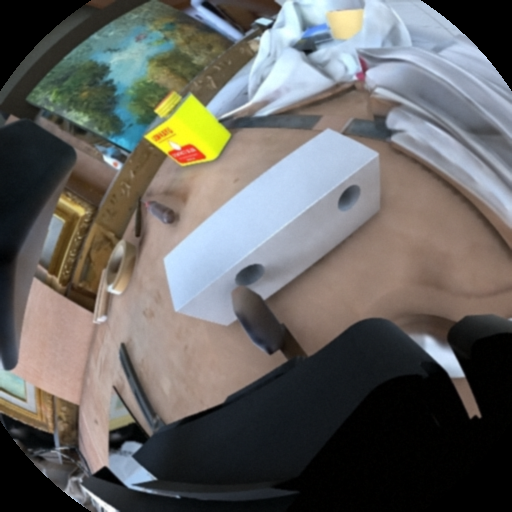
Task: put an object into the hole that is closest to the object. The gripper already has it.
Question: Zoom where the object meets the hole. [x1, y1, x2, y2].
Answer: [160, 230, 320, 390]
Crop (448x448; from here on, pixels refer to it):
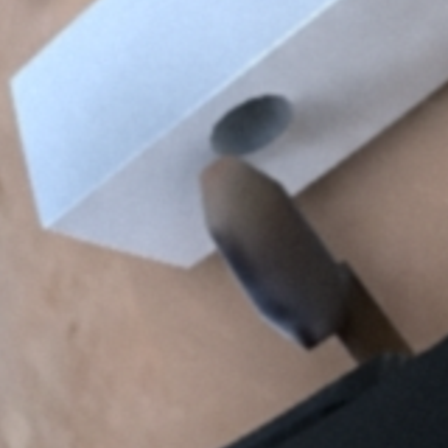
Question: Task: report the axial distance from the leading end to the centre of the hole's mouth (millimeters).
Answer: 3 mm
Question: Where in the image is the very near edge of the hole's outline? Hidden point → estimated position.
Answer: (241, 102)
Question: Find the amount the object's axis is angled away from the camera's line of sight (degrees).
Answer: 70°
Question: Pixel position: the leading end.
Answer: (217, 168)
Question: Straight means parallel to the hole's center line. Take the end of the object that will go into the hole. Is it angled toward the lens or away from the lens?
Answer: Toward the lens
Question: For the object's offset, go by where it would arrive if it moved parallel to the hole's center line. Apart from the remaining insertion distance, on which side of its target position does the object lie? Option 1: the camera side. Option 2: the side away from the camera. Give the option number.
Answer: 2
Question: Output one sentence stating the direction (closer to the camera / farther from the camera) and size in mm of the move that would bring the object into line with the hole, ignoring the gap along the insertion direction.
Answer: Move it 2 mm closer to the camera.
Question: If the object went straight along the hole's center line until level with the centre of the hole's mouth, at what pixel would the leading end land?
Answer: (211, 155)
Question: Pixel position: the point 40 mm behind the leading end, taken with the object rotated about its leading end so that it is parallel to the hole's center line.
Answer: (304, 340)
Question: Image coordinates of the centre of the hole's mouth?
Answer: (252, 127)
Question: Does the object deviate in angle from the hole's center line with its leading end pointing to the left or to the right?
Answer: left
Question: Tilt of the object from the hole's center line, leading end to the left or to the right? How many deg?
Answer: left, 7°
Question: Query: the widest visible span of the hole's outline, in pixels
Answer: 92 px
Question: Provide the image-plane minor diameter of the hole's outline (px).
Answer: 49 px
